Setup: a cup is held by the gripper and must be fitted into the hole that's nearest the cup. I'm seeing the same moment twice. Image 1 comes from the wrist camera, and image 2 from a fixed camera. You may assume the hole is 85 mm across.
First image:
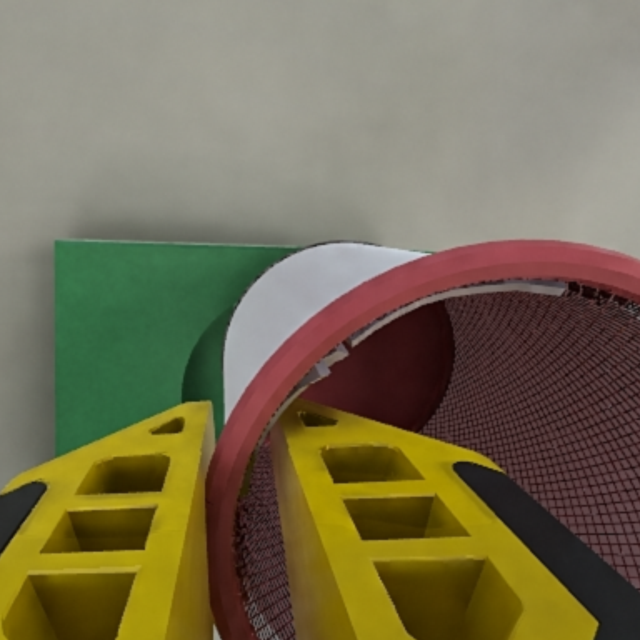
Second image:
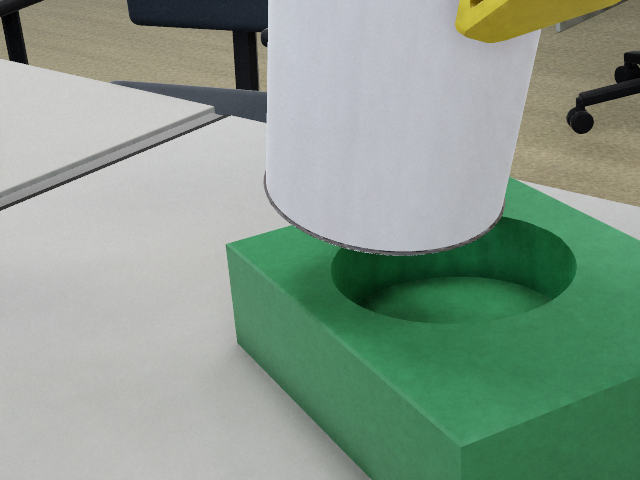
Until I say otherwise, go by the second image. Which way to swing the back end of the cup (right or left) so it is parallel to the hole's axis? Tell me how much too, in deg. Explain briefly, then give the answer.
Leading end at [383, 191]
50 mm back along its center line: [399, 52]
If it were straight, that would be at [376, 44]
The difference has a component of 23.6 px right
At about 3.23 px/mm, that's 23.6 / 3.23 = 7.3 mm
Its back end leans asin(7.3 / 50) = 8° that way, so its leading end points left
Answer: 8 degrees left
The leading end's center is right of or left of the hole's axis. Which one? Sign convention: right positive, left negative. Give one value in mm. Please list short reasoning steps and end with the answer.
Leading end at [383, 191], hole at [452, 262]
Gap along the axis ≈ 30.5 mm
Pushed straight in, it lands at [388, 272]
Its miss has a component of 64.5 px left
Scale that way ≈ 2.91 px/mm
Offset = 64.5 / 2.91 = 22.2 mm
Answer: -22.2
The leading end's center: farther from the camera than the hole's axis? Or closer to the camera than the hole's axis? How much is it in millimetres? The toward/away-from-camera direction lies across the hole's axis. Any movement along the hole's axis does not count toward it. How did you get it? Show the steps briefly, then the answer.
The second image: leading end at [383, 191], hole at [452, 262]
The first image: leading end at [337, 357], hole at [285, 391]
Let g be the gap along the axis, d the offset away from the second image's camera, and s the offset to the right in the second image
s ≈ -22.2 mm
In the second image it looks 24.3 mm out along the axis: 0.89 g + 0.45 d + 0.01 s = 24.3
In the first image it looks 5.5 mm out along the axis: 0.45 g + 0.88 d + 0.14 s = 5.5
Solving: g = 30.5 mm, d = -5.8 mm
Answer: 5.8 mm closer
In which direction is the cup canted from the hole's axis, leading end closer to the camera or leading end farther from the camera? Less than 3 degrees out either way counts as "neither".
Farther
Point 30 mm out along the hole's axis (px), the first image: [315, 418]
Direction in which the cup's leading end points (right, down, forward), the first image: [-0.01, -0.18, 0.98]
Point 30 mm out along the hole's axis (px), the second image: [450, 182]
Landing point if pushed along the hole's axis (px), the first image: [303, 338]
